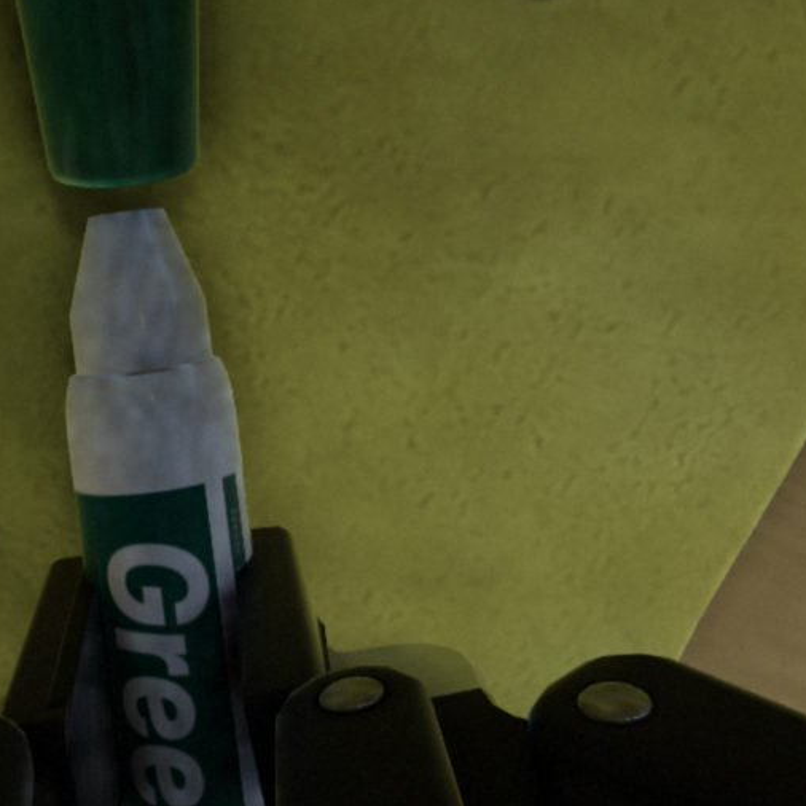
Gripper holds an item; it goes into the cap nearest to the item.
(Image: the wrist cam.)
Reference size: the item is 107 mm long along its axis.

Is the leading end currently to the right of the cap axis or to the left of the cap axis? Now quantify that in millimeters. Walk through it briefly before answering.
Leading end at [126, 212], cap at [124, 166]
Gap along the axis ≈ 4.2 mm
Pushed straight in, it lands at [122, 174]
Its miss has a component of 3.2 px left
Scale that way ≈ 9.46 px/mm
Offset = 3.2 / 9.46 = 0.3 mm
Answer: Left, 0.3 mm
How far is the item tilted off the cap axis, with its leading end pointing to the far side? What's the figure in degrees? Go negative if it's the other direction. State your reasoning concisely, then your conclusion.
Leading end at [126, 212]
50 mm back along its center line: [184, 686]
If it were straight, that would be at [166, 613]
The difference has a component of 96.2 px to the near side
At about 5.74 px/mm, that's 96.2 / 5.74 = 16.8 mm
Its tail end leans asin(16.8 / 50) = 20° that way, so its leading end points to the far side
Answer: 20
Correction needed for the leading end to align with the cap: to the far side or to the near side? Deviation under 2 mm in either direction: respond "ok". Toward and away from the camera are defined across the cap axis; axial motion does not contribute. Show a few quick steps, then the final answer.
Leading end at [126, 212], cap at [124, 166]
Gap along the axis ≈ 4.2 mm
Pushed straight in, it lands at [122, 174]
Its miss has a component of 7.3 px to the near side
Scale that way ≈ 2.47 px/mm
Offset = 7.3 / 2.47 = 3.0 mm
Answer: Far side
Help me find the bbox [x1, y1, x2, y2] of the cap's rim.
[56, 149, 193, 186]
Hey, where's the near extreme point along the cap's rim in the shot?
[126, 185]
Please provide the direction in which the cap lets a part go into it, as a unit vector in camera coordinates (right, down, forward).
[-0.07, -0.95, -0.31]
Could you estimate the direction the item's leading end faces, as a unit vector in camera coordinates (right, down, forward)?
[-0.12, -0.99, 0.03]
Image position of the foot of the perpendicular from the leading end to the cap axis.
[128, 204]
